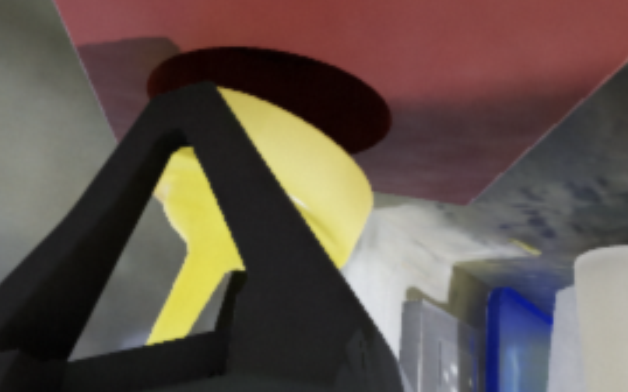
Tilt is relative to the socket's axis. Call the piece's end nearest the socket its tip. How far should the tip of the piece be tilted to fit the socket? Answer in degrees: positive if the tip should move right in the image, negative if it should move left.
-18°

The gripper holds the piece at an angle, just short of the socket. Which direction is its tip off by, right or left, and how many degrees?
Right, 18 degrees

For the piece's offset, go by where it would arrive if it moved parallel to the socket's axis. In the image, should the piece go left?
Yes

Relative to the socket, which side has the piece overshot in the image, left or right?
Right

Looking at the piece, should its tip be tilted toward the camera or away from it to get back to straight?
toward

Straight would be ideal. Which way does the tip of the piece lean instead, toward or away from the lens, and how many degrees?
Away from the lens, 3°

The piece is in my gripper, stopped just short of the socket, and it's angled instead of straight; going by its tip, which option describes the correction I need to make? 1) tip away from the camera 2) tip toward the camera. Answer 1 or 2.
2

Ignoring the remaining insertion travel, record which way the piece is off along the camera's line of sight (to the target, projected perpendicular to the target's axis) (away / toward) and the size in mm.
Away, 7 mm

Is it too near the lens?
No
